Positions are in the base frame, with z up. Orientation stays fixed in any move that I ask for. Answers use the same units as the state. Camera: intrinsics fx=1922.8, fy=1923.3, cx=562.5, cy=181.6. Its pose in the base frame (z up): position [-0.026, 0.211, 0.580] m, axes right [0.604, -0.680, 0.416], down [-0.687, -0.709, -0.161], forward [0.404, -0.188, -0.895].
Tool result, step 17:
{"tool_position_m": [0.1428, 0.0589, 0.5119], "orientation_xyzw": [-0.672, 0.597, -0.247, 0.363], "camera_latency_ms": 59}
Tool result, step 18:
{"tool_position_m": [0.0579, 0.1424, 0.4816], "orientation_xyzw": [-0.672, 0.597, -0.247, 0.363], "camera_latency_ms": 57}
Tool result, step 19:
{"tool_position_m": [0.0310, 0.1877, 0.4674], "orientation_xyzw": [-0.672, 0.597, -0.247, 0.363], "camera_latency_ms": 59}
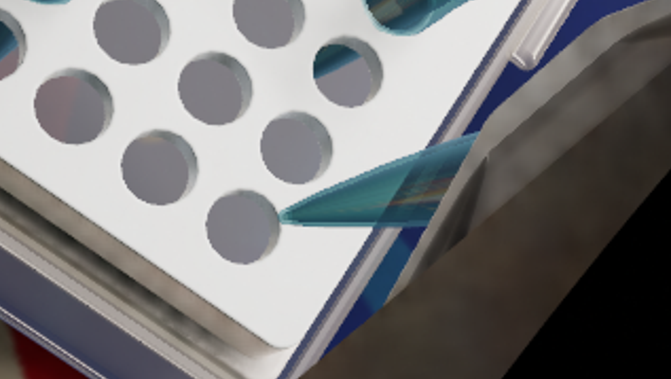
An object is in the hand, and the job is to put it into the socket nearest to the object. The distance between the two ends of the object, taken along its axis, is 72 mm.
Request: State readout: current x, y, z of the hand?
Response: [0.0310, 0.1877, 0.4674]
